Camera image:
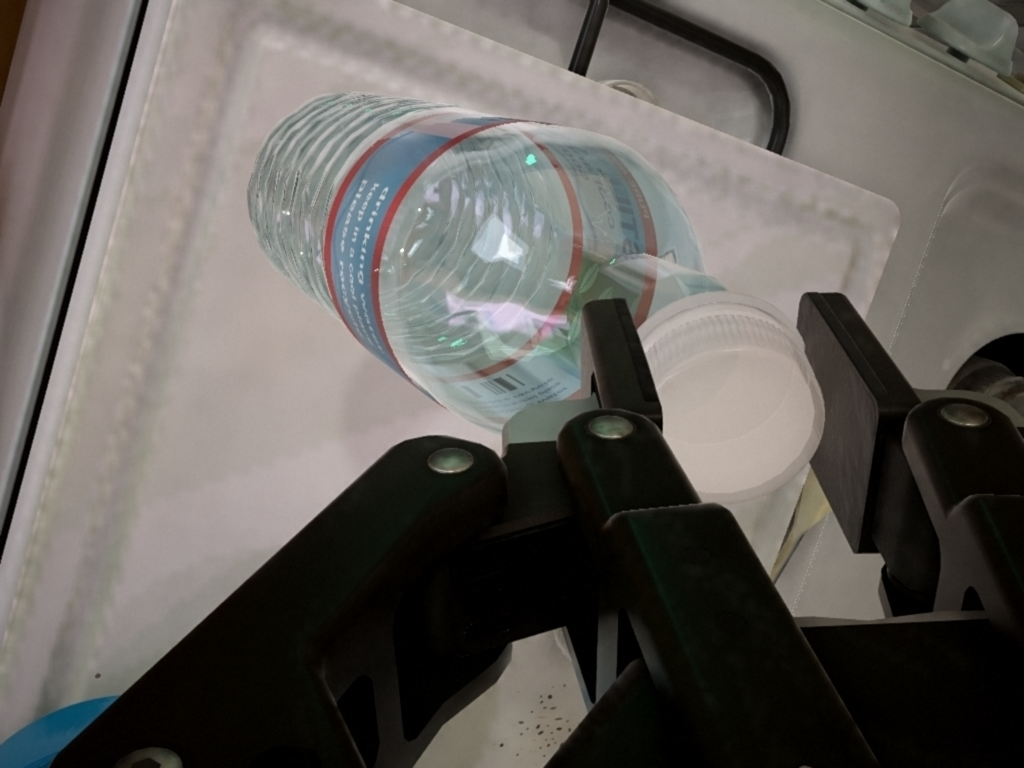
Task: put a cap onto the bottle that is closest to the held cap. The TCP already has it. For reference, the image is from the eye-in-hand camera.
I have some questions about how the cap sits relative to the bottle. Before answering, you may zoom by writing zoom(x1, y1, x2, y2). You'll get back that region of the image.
zoom(470, 140, 910, 580)
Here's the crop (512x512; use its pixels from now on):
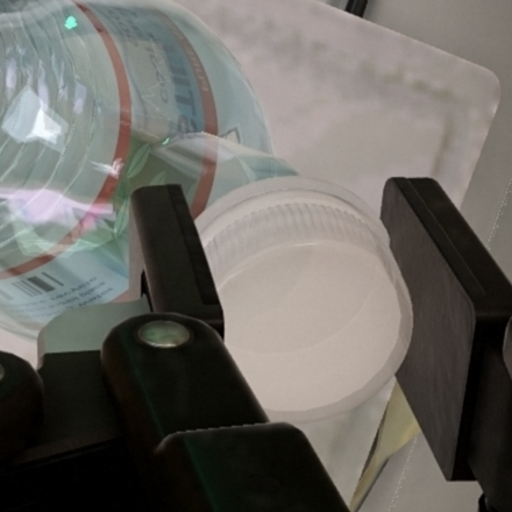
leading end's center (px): (281, 275)
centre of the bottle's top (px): (244, 240)
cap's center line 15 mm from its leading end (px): (303, 338)
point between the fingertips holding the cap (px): (277, 248)
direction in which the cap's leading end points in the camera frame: [-0.02, -0.51, 0.86]
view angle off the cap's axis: 32°
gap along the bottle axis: 15.6 mm
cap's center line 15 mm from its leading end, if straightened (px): (353, 308)
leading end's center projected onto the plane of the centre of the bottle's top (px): (217, 246)

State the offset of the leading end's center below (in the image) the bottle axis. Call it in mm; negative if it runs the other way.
2.2

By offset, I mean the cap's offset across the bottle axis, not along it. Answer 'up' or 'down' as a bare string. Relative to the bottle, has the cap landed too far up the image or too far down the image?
down

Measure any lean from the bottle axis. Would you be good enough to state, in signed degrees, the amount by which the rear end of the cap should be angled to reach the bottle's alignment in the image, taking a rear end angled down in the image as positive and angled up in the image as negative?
-22°

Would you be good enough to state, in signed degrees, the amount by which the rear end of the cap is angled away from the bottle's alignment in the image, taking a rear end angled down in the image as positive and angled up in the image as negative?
+22°

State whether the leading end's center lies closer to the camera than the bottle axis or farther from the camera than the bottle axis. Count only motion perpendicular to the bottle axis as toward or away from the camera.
closer

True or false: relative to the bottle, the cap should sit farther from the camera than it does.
True

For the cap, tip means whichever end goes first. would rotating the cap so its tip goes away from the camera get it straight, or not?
no
